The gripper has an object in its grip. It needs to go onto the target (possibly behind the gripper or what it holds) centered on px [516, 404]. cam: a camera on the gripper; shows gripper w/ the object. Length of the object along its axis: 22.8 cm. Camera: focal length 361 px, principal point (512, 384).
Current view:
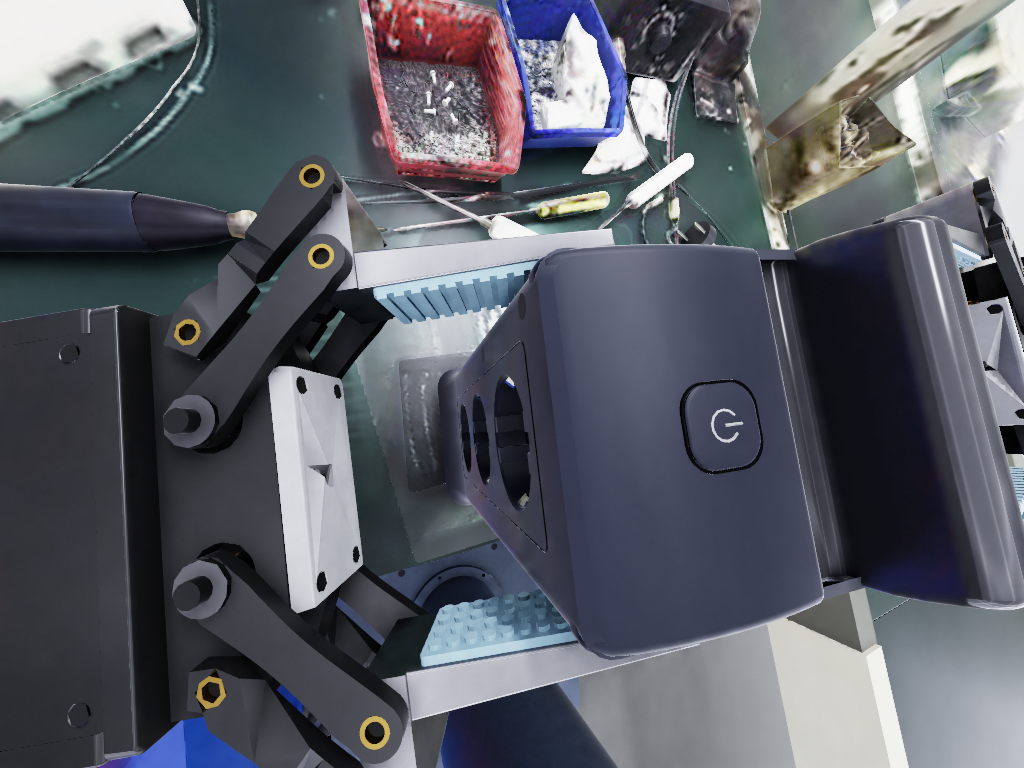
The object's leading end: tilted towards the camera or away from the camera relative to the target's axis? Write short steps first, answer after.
Leading end at (512, 429)
50 mm back along its center line: (530, 429)
If it were straight, that would be at (538, 428)
The difference has a component of 8.6 px towards the camera
At about 1.45 px/mm, that's 8.6 / 1.45 = 5.9 mm
Its rear end leans asin(5.9 / 50) = 7° that way, so its leading end points away from the camera
Answer: away
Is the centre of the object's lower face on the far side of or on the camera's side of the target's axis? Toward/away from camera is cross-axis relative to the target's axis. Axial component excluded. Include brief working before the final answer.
Leading end at (512, 429), target at (516, 404)
Gap along the axis ≈ 23.2 mm
Pushed straight on, it lands at (502, 430)
Its miss has a component of 17.5 px towards the camera
Scale that way ≈ 1.13 px/mm
Offset = 17.5 / 1.13 = 15.5 mm
Answer: camera's side
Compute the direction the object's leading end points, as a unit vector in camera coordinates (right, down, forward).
[-0.23, 0.13, 0.97]
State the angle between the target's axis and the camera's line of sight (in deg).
21 deg
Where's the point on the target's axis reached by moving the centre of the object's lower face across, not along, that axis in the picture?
(527, 401)
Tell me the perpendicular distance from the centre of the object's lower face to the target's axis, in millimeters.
25.0 mm
